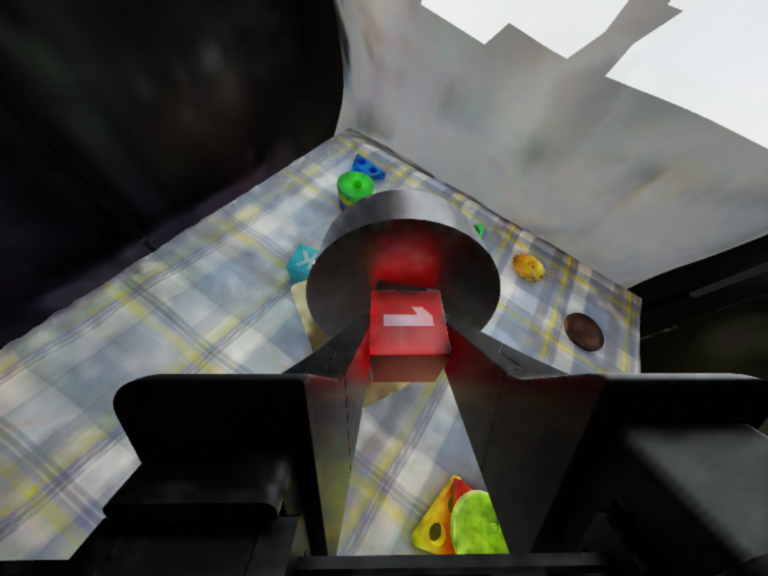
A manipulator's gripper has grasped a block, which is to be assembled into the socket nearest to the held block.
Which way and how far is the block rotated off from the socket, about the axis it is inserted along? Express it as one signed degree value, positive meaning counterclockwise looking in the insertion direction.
+10.6°
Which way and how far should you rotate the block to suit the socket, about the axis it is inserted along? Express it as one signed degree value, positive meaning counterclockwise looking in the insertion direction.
-10.6°
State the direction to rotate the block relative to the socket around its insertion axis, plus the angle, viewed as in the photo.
clockwise, 10.6°
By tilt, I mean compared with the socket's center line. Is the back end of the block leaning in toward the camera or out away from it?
away
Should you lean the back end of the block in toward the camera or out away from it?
toward
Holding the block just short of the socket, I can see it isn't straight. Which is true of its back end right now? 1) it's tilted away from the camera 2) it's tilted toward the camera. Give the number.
1
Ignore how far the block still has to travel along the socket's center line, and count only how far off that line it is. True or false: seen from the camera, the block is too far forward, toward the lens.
True
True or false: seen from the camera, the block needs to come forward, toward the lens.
False
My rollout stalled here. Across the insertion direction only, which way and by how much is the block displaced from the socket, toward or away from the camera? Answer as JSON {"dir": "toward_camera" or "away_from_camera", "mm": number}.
{"dir": "toward_camera", "mm": 2.7}
